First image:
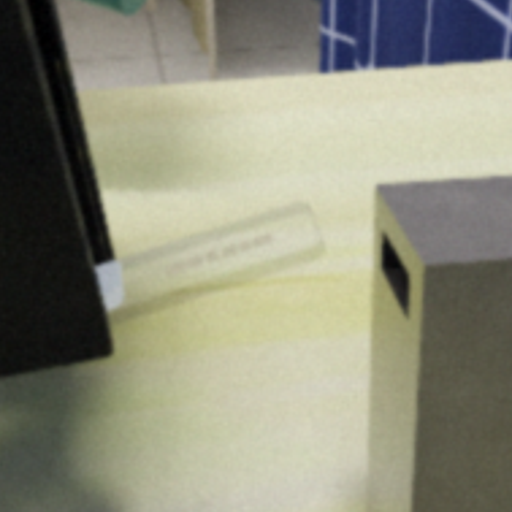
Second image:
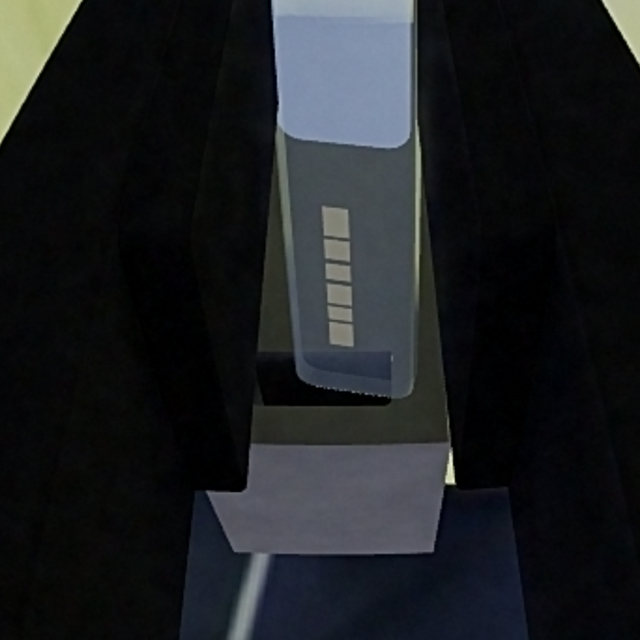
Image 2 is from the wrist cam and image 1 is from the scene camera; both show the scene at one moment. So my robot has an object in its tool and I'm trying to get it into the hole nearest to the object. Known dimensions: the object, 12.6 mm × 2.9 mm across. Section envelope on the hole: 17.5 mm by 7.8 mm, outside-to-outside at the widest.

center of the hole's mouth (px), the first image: (394, 272)
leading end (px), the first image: (316, 226)
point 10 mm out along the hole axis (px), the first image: (334, 277)
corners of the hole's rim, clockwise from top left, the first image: (382, 228), (410, 276), (408, 321), (381, 269)
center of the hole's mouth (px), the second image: (320, 378)
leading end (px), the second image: (356, 384)
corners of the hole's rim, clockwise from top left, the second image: (251, 351), (391, 350), (393, 405), (247, 405)
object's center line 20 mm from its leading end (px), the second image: (351, 244)
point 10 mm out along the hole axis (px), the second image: (316, 338)
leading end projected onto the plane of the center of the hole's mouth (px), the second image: (358, 429)
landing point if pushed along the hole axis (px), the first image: (389, 220)
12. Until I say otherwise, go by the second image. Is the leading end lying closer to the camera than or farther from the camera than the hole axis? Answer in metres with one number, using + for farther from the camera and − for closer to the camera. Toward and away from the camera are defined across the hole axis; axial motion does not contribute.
-0.0075
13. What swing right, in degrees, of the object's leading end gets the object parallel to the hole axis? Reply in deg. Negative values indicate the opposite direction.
1
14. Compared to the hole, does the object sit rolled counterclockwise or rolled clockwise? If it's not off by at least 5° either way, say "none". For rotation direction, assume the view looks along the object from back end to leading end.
clockwise
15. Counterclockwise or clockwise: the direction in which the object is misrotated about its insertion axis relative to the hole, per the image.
clockwise
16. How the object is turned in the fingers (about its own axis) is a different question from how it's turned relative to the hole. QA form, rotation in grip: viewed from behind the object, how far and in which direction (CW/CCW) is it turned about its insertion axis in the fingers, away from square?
14° CW
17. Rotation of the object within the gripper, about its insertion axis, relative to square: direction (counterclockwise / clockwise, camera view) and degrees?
clockwise, 14°
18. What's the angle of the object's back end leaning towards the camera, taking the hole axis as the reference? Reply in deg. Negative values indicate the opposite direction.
-15
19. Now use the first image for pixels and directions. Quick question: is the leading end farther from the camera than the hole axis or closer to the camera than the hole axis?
farther
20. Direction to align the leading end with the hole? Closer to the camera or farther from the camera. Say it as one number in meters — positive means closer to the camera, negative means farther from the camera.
0.0009
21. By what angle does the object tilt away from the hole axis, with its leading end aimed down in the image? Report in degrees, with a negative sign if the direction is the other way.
-14
